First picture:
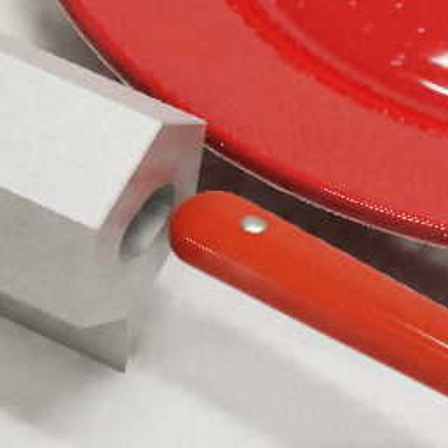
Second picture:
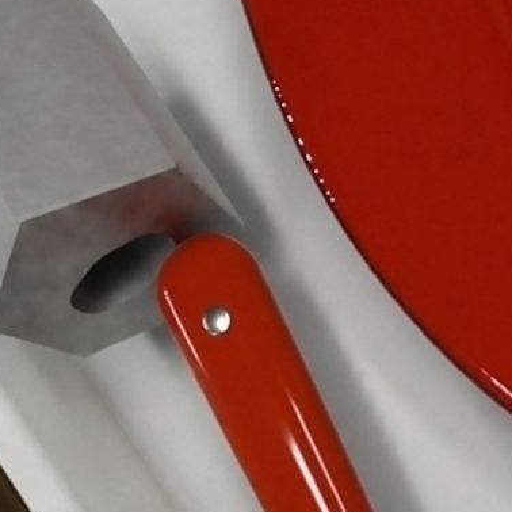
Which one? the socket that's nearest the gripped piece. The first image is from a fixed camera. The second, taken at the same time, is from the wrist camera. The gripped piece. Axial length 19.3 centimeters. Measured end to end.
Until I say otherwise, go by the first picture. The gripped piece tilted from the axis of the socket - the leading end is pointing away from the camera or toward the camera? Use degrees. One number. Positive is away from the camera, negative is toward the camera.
6.7
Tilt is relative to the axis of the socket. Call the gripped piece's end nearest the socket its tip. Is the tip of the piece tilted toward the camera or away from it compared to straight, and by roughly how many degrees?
Away from the camera, 6.7°
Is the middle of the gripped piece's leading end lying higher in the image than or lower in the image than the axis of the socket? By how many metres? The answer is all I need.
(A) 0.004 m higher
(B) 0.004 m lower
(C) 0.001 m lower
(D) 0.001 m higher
A
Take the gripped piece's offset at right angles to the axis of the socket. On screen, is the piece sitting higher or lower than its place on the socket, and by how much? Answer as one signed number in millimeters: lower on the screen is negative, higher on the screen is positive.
+4 mm
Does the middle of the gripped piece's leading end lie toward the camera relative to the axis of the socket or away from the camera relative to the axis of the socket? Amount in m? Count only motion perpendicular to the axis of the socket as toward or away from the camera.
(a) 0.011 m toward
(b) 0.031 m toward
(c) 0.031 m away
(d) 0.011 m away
d
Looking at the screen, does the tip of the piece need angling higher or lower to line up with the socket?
Lower
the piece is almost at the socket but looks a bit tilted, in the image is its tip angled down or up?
its tip is angled up.
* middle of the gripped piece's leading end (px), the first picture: (176, 210)
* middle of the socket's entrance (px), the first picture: (147, 223)
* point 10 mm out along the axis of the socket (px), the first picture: (194, 244)
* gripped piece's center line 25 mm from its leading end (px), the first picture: (285, 267)
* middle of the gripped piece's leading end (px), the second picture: (188, 243)
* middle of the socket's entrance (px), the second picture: (124, 274)
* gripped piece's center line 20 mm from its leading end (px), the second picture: (238, 346)
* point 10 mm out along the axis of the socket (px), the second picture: (156, 323)
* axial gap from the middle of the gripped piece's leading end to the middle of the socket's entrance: 0.000 m
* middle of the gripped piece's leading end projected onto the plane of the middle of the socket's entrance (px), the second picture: (187, 241)
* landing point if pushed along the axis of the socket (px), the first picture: (174, 210)
